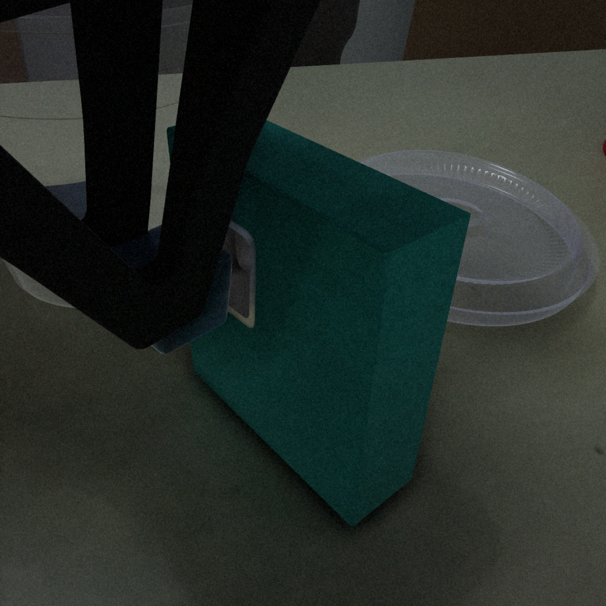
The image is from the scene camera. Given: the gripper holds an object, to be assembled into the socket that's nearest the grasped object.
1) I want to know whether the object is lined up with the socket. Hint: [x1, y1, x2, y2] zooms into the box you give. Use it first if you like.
[90, 160, 310, 380]
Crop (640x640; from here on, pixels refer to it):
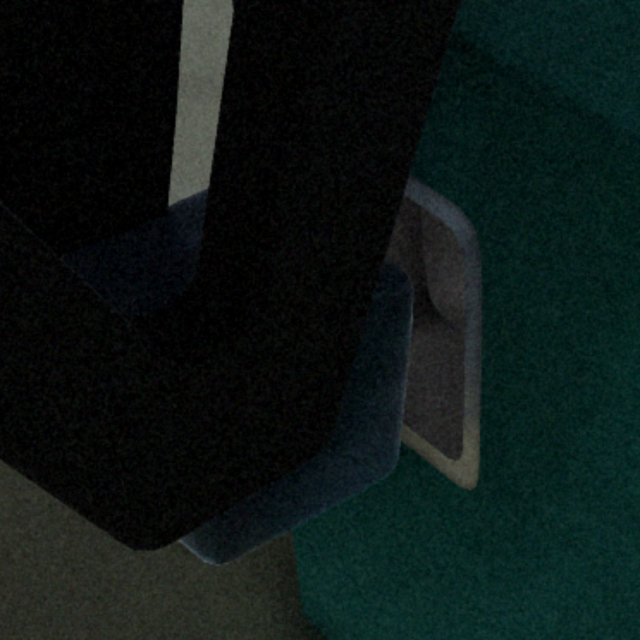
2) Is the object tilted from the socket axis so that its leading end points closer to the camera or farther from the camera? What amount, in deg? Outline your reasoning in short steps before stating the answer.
Leading end at [335, 318]
10 mm back along its center line: [223, 374]
If it were straight, that would be at [212, 368]
The difference has a component of 6.2 px closer to the camera
At about 5.36 px/mm, that's 6.2 / 5.36 = 1.2 mm
Its rear end leans asin(1.2 / 10) = 7° that way, so its leading end points farther from the camera
So: 7° farther
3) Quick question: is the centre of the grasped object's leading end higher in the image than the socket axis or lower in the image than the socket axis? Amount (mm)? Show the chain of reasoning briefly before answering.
Leading end at [335, 318], socket at [379, 298]
Gap along the axis ≈ 3.5 mm
Pushed straight in, it lands at [377, 302]
Its miss has a component of 2.4 px down in the image
Scale that way ≈ 13.85 px/mm
Offset = 2.4 / 13.85 = 0.2 mm
So: 0.2 mm lower
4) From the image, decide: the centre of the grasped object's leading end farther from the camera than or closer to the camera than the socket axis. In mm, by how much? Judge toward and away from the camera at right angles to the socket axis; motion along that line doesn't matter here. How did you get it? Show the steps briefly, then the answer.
Leading end at [335, 318], socket at [379, 298]
Gap along the axis ≈ 3.5 mm
Pushed straight in, it lands at [377, 302]
Its miss has a component of 3.6 px farther from the camera
Scale that way ≈ 6.22 px/mm
Offset = 3.6 / 6.22 = 0.6 mm
So: 0.6 mm farther
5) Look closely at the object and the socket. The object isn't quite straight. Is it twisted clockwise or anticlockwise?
clockwise
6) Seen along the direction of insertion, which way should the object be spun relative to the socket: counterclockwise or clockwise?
It should be spun counterclockwise.
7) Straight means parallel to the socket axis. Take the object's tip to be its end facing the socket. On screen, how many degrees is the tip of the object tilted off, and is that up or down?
4°, up
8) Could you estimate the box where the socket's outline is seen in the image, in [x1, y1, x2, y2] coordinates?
[288, 116, 470, 480]
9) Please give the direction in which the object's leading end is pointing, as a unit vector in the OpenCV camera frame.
[0.66, -0.41, 0.62]
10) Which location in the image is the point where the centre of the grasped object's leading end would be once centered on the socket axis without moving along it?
[338, 315]
